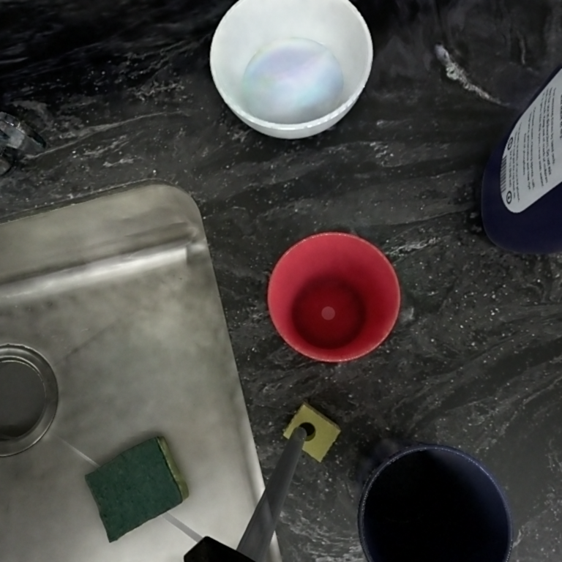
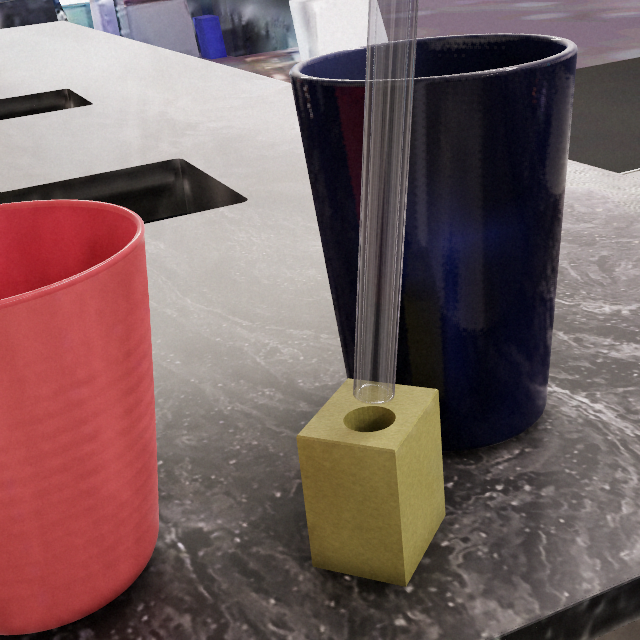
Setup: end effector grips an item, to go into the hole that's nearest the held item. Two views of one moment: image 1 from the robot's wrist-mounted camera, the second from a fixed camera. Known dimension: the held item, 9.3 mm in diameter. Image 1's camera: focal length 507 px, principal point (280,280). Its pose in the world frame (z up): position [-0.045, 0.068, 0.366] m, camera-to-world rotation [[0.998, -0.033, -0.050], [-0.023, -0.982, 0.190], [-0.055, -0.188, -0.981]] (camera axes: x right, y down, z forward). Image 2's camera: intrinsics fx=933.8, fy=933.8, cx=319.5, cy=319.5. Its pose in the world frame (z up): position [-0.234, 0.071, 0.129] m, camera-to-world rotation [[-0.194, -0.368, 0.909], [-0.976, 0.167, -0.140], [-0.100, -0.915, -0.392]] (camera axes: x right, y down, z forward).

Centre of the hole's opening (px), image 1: (306,431)
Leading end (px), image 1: (299,434)
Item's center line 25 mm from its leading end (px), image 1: (295,443)
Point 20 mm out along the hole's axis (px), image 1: (306,435)
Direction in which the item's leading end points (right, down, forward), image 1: [0.12, 0.08, 0.99]
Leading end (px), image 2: (373,394)
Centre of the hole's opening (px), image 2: (369,418)
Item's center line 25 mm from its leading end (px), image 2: (378,292)
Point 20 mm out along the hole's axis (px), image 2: (362,340)
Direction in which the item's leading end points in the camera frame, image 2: [-0.02, 0.90, 0.44]
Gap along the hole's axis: 8.6 mm
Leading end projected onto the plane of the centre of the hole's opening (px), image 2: (376,427)
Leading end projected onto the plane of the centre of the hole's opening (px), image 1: (299,432)
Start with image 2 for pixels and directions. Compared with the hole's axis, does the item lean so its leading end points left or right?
Left
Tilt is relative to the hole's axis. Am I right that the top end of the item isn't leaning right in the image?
No
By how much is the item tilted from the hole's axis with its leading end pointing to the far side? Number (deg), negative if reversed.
2.8
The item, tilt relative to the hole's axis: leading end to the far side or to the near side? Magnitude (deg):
2.8 deg to the far side
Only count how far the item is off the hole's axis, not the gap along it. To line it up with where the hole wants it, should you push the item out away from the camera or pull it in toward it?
Push out
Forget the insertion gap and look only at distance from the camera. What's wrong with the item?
Too close to the camera.
